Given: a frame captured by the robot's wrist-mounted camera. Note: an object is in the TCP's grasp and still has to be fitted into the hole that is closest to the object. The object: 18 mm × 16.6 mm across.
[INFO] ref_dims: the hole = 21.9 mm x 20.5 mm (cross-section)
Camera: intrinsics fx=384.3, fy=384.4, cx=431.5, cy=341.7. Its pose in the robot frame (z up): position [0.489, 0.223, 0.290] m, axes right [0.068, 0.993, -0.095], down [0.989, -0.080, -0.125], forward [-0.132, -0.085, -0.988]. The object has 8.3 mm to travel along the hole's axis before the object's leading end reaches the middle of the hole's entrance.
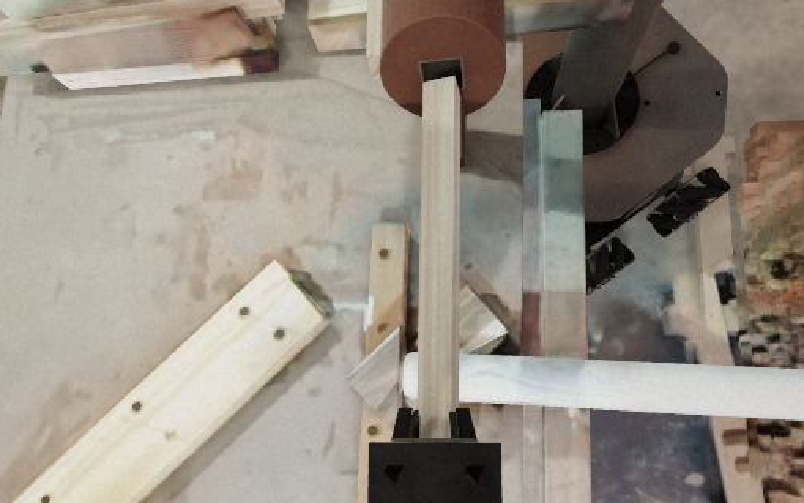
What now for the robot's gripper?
Twist the object 7° clockwise, as seen from its rear end. Then slide it straight in.

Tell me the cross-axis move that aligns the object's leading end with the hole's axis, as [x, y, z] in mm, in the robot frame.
[0.0, -0.1, 0.3]

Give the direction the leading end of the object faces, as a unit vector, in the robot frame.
[-1.00, 0.08, 0.00]

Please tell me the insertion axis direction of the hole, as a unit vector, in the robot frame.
[-1.00, 0.08, 0.00]

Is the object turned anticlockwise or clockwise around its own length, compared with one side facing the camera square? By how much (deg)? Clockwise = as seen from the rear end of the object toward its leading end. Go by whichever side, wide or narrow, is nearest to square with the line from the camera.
15° anticlockwise

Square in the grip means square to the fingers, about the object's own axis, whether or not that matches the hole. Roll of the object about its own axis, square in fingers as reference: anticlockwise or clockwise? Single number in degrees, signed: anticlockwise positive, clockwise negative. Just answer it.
15
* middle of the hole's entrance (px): (442, 76)
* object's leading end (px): (442, 90)
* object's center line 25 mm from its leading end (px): (442, 130)
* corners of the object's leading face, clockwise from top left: (423, 81), (455, 75), (461, 97), (431, 103)
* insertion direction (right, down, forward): [0.01, -0.99, 0.12]
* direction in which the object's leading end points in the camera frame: [0.02, -0.99, 0.12]
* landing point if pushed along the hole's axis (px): (442, 76)
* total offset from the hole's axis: 0.3 mm
